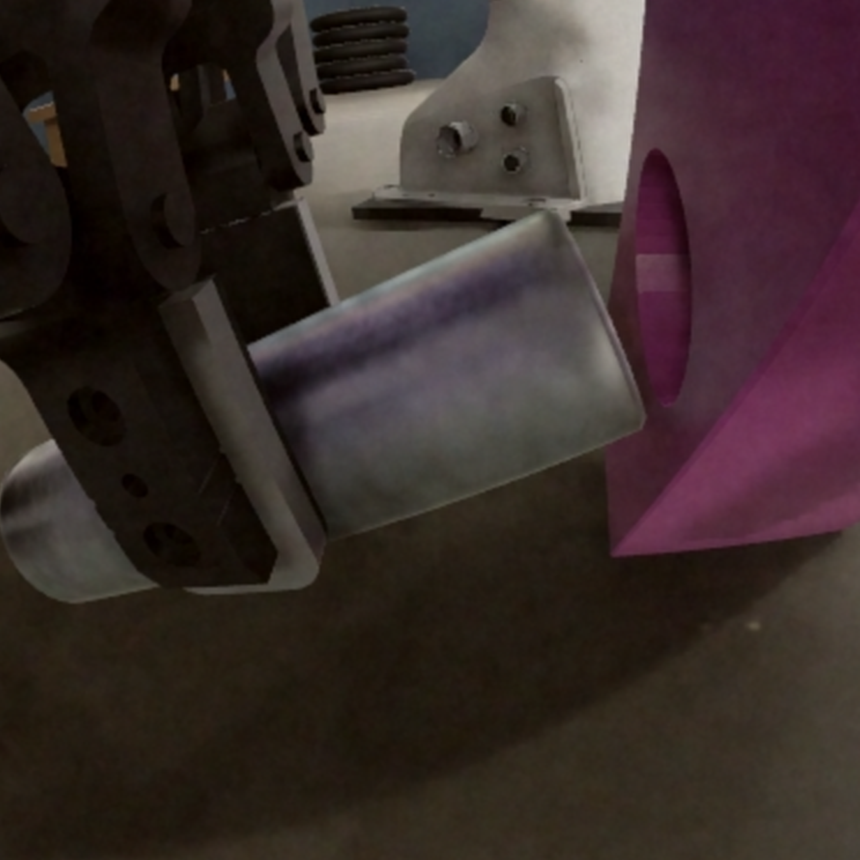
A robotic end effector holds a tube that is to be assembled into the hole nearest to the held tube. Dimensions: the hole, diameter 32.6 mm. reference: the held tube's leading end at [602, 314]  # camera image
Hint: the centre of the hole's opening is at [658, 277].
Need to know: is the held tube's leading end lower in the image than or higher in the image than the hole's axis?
Lower
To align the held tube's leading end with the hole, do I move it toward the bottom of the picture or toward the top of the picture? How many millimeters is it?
Up, 4.3 mm
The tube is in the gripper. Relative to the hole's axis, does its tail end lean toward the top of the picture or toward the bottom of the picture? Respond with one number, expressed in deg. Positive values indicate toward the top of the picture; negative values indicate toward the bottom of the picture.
-21
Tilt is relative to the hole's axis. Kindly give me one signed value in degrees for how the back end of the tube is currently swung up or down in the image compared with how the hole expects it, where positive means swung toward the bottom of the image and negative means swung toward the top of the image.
+21°
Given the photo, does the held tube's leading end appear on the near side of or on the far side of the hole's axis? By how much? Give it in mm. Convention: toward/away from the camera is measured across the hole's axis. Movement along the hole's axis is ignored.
Near side, 0.4 mm
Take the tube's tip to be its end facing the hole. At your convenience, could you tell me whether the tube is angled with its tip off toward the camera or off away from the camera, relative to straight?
Toward
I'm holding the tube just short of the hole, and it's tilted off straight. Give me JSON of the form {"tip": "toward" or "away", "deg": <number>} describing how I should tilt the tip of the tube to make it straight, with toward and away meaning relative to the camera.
{"tip": "away", "deg": 3}
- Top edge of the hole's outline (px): [649, 151]
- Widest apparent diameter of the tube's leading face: 240 px
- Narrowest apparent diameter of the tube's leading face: 12 px
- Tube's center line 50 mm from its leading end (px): [270, 450]
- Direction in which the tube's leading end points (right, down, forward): [0.90, -0.40, -0.18]
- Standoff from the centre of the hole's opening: 7.6 mm
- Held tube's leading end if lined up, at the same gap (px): [600, 280]
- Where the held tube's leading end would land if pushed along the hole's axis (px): [660, 312]
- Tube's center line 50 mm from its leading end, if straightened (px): [232, 329]
